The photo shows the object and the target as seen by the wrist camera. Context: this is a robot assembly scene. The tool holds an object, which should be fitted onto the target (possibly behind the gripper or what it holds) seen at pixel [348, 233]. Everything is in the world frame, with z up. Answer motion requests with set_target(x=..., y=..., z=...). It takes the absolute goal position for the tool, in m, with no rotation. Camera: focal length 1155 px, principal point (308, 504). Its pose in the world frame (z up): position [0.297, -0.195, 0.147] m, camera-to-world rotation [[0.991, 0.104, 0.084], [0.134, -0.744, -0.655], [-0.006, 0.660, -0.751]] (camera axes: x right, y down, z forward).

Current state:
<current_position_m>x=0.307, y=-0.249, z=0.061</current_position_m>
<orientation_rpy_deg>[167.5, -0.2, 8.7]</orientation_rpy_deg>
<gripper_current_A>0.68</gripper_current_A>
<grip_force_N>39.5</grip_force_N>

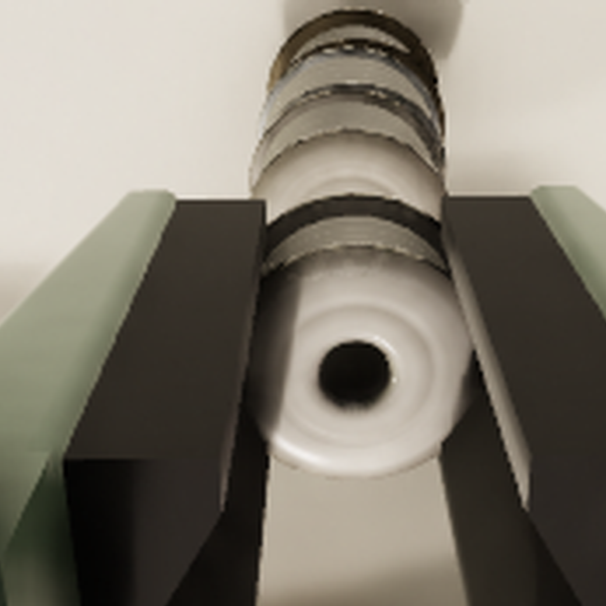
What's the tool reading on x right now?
0.307 m

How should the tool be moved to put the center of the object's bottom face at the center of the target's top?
set_target(x=0.308, y=-0.253, z=0.039)
